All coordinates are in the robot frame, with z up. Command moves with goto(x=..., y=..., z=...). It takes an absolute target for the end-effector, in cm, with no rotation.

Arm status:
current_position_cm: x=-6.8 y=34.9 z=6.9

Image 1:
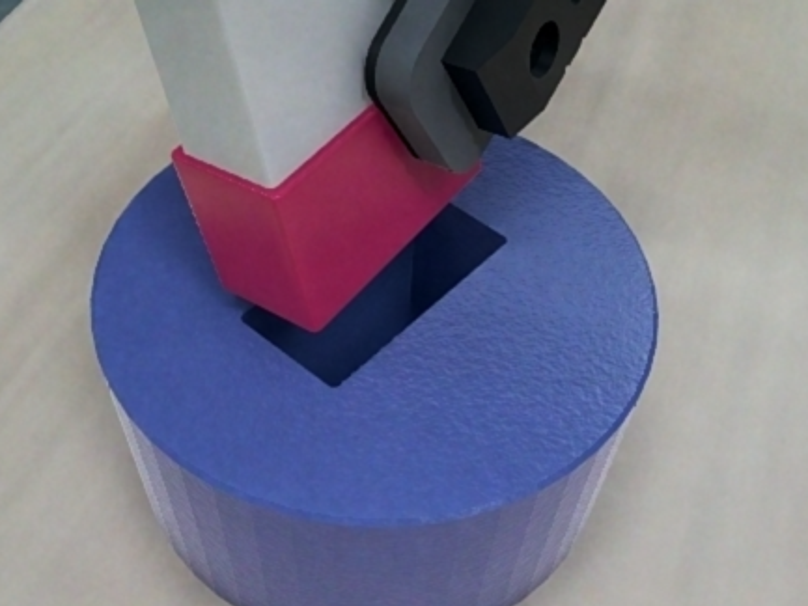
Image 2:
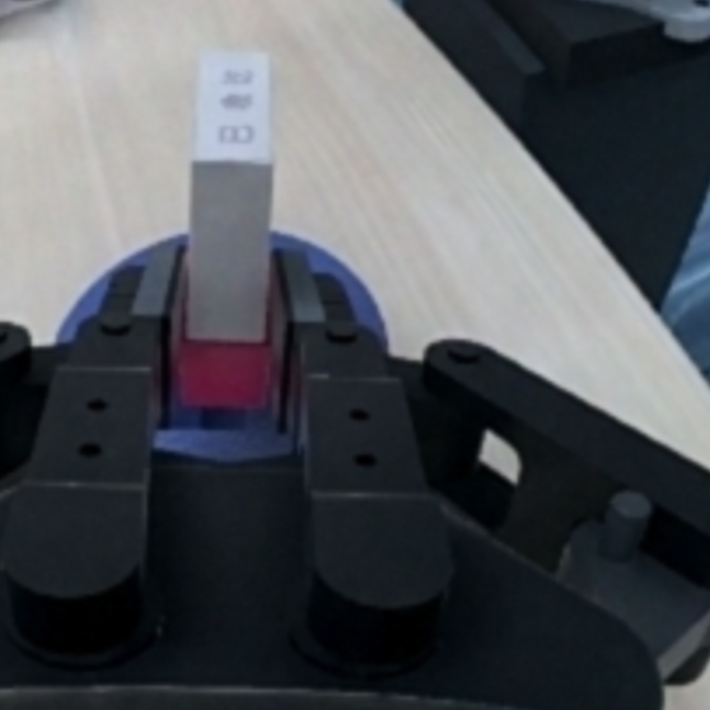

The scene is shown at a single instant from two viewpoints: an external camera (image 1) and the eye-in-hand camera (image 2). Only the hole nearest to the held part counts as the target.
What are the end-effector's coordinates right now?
x=-6.8 y=34.9 z=6.9
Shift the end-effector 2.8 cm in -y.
goto(x=-6.8, y=32.1, z=6.9)
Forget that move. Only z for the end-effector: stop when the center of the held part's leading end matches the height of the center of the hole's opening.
goto(x=-6.8, y=34.9, z=6.1)
